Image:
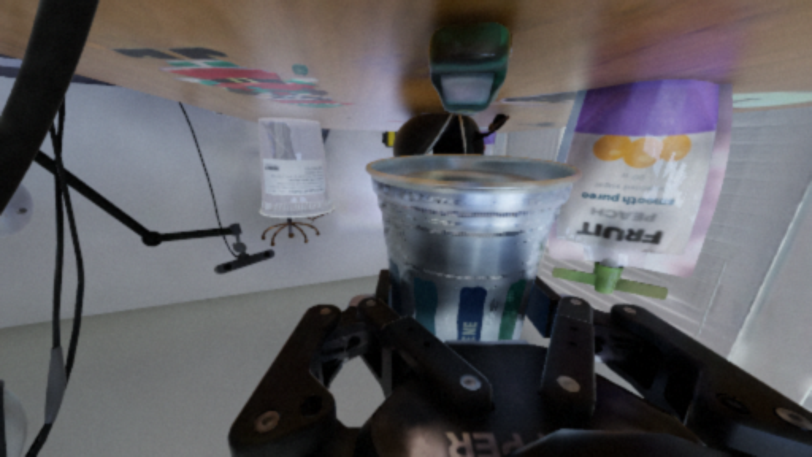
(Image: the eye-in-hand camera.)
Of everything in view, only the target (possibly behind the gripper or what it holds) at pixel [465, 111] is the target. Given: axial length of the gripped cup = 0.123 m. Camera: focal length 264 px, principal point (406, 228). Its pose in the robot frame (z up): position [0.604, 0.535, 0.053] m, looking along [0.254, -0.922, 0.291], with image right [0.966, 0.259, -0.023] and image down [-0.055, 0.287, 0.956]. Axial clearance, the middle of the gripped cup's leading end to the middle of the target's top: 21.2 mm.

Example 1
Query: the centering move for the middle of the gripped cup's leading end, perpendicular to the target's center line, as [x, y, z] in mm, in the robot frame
[-7.8, 10.8, 0.0]
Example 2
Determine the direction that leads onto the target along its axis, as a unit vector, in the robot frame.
[0.00, 0.00, -1.00]
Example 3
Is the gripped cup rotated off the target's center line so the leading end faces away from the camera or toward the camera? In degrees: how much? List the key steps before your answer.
If it were straight, the gripped cup would be seen about 93° from end-on
It's seen about 97° from end-on
Its rear end leans 97 - 93 = 4° away from the camera, so its leading end points toward the camera
Answer: Toward, 4°
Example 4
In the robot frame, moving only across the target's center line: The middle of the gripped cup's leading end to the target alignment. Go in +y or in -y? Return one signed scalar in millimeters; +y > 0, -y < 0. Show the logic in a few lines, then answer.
Move right ≈ -2.0 mm, along [0.89, 0.45, 0.00]
Move away from the camera ≈ -13.2 mm, along [0.45, -0.89, 0.00]
y: -2.0 × 0.45 + -13.2 × -0.89 = 10.8 mm
Answer: 10.8
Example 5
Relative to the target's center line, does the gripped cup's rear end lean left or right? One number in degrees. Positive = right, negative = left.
0
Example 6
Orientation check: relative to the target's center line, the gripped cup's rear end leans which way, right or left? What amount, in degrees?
0°
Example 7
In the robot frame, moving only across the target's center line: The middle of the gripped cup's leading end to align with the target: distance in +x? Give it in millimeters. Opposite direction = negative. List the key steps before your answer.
Move right ≈ -2.0 mm, along [0.89, 0.45, 0.00]
Move away from the camera ≈ -13.2 mm, along [0.45, -0.89, 0.00]
x: -2.0 × 0.89 + -13.2 × 0.45 = -7.7 mm
Answer: -7.7
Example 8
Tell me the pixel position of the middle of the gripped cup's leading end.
(465, 163)
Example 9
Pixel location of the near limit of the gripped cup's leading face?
(465, 182)
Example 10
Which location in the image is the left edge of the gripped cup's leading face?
(370, 160)
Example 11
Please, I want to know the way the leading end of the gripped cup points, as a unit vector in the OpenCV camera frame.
[0.00, -0.93, -0.36]
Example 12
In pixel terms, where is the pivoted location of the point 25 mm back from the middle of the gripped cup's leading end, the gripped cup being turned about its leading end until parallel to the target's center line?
(461, 213)
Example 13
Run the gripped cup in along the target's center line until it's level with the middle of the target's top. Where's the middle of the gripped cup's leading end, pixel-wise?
(469, 115)
